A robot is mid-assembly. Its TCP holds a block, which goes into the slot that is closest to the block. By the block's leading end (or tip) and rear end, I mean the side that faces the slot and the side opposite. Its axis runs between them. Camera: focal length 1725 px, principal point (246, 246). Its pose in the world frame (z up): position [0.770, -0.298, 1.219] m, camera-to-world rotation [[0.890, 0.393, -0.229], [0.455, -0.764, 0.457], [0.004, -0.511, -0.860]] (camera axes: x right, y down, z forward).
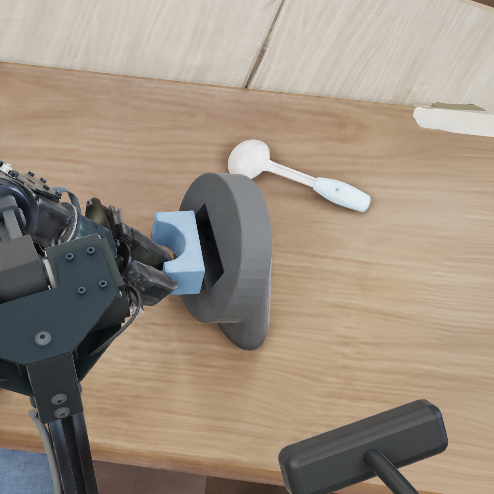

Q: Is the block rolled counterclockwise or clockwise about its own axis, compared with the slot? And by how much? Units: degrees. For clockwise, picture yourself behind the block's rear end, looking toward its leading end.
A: Counterclockwise, 8°
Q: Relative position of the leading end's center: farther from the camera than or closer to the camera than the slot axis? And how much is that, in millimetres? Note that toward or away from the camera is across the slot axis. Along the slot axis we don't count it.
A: Closer, 2.4 mm
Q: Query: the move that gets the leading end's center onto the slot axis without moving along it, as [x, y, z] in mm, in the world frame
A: [-2.8, 3.2, -0.1]
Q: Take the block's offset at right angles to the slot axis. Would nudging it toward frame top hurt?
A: No
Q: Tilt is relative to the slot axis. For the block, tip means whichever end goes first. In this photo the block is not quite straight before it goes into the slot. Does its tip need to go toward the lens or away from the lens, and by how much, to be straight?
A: Away from the lens, 16°
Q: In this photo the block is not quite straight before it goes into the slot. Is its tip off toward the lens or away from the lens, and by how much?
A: Toward the lens, 16°
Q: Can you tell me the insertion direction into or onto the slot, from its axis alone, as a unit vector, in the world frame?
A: [0.68, 0.60, -0.42]
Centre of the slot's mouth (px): (206, 247)
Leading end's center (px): (196, 251)
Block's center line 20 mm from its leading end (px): (171, 252)
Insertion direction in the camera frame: [0.88, 0.03, 0.48]
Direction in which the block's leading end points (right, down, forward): [0.97, -0.01, 0.22]
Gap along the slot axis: 9.1 mm
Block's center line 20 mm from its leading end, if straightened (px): (173, 251)
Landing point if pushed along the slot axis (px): (207, 252)
